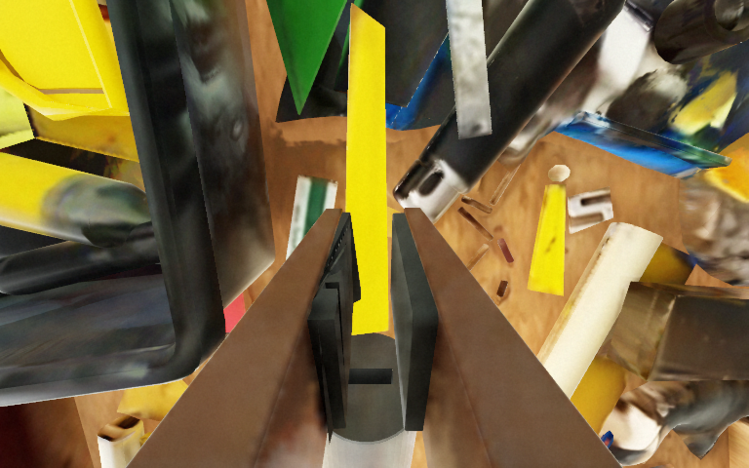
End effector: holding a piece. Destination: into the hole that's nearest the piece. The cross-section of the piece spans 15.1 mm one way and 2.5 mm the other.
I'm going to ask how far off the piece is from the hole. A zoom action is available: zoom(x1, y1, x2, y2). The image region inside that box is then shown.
zoom(230, 150, 510, 430)
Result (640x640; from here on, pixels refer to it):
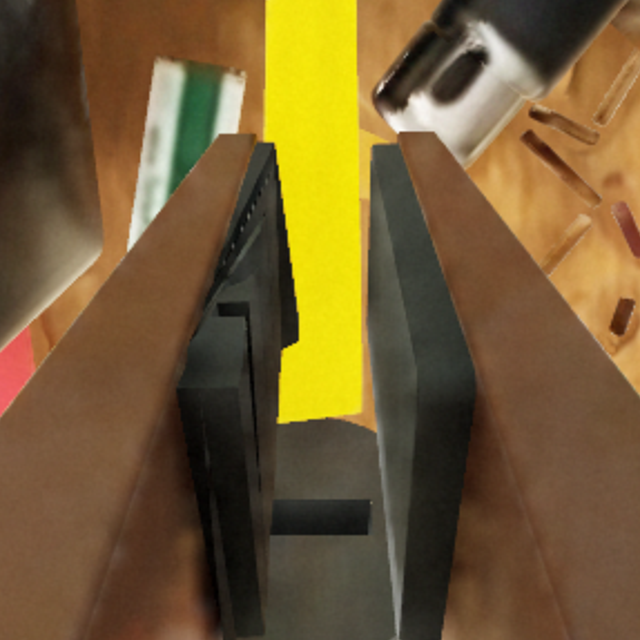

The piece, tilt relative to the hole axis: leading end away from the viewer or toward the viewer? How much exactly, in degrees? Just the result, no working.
1° toward

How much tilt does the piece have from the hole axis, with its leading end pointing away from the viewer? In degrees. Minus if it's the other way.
-1

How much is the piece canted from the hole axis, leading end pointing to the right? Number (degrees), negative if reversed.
0

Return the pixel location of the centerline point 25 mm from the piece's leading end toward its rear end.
(311, 271)

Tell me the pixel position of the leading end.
(310, 412)

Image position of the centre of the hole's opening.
(313, 516)

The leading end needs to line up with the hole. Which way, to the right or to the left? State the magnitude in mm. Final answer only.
0.4 mm right

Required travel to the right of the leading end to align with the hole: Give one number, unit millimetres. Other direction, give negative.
+0.4

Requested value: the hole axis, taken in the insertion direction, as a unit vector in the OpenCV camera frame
[-0.02, 0.90, 0.44]

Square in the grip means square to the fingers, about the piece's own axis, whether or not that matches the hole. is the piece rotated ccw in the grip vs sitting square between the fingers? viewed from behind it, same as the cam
yes

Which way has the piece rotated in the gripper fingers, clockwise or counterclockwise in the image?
Counterclockwise

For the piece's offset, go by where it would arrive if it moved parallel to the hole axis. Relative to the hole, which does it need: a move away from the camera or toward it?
toward

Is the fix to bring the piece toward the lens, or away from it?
Toward the lens, 4.3 mm.

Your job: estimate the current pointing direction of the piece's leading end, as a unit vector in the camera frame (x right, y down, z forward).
[-0.02, 0.90, 0.43]

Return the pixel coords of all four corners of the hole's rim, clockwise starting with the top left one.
(256, 499), (370, 499), (373, 535), (252, 535)

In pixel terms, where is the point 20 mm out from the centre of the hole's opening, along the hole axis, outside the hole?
(313, 425)

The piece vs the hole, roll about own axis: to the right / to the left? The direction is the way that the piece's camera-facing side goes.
right

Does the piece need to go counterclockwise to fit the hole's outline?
No

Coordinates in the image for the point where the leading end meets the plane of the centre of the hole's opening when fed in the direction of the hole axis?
(310, 491)

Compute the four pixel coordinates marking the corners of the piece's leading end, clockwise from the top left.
(259, 412), (358, 400), (361, 412), (260, 426)

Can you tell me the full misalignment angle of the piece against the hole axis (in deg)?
1

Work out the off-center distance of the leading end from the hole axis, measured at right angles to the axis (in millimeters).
4.4
